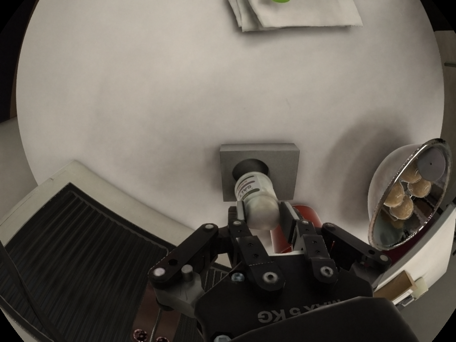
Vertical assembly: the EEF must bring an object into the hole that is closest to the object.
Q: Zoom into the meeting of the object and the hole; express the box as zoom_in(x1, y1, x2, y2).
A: zoom_in(180, 140, 310, 270)
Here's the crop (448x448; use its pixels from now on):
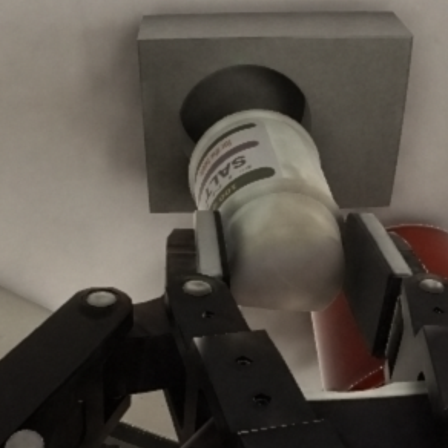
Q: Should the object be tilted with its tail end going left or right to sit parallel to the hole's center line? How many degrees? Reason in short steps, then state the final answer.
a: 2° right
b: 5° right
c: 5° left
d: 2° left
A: Leading end at (254, 171)
50 mm back along its center line: (280, 246)
If it were straight, that would be at (266, 269)
The difference has a component of 16.3 px right
At about 3.69 px/mm, that's 16.3 / 3.69 = 4.4 mm
Its tail end leans asin(4.4 / 50) = 5° that way, so its leading end points left
=> c
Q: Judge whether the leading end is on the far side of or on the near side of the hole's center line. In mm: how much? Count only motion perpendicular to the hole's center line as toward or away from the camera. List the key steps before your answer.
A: Leading end at (254, 171), hole at (244, 127)
Gap along the axis ≈ 6.0 mm
Pushed straight in, it lands at (252, 161)
Its miss has a component of 35.6 px to the far side
Scale that way ≈ 2.52 px/mm
Offset = 35.6 / 2.52 = 14.1 mm
=> 14.1 mm to the far side
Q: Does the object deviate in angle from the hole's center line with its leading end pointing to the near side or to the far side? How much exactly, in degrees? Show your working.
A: If it were straight, the object would be seen about 33° from end-on
It's seen about 26° from end-on
Its tail end leans 33 - 26 = 7° to the near side, so its leading end points to the far side
=> 7° to the far side
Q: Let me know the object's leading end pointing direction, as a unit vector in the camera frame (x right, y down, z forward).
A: [-0.02, -0.31, 0.95]
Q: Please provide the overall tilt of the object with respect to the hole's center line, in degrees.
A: 9
